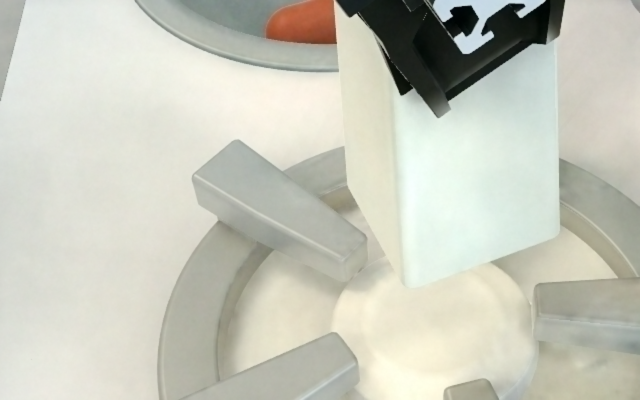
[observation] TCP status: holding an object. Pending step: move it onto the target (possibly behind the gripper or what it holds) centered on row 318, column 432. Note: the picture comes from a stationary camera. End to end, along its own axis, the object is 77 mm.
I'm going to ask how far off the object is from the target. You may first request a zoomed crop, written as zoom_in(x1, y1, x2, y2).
zoom_in(250, 10, 640, 400)
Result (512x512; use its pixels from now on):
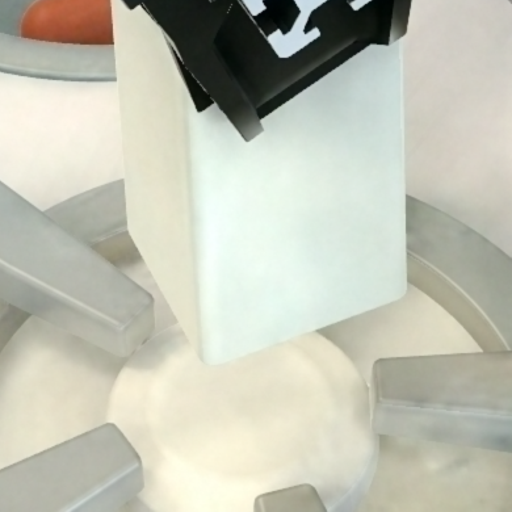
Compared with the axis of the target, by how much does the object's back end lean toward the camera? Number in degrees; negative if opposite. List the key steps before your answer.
If it were straight, the object would be seen about 40° from end-on
It's seen about 43° from end-on
Its back end leans 43 - 40 = 3° away from the camera, so its leading end points toward the camera
Final answer: -3
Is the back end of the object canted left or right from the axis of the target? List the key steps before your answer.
Leading end at (262, 259)
20 mm back along its center line: (257, 165)
If it were straight, that would be at (264, 169)
The difference has a component of 6.9 px left
At about 6.97 px/mm, that's 6.9 / 6.97 = 1.0 mm
Its back end leans asin(1.0 / 20) = 3° that way, so its leading end points right
Final answer: left
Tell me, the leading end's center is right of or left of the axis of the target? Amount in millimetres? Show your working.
Leading end at (262, 259), target at (240, 404)
Gap along the axis ≈ 38.6 mm
Pushed straight on, it lands at (258, 401)
Its miss has a component of 18.2 px right
Scale that way ≈ 5.7 px/mm
Offset = 18.2 / 5.7 = 3.2 mm
Final answer: right, 3.2 mm
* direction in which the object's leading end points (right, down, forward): [0.12, 0.69, 0.71]
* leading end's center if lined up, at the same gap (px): (241, 263)
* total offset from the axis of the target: 3.3 mm
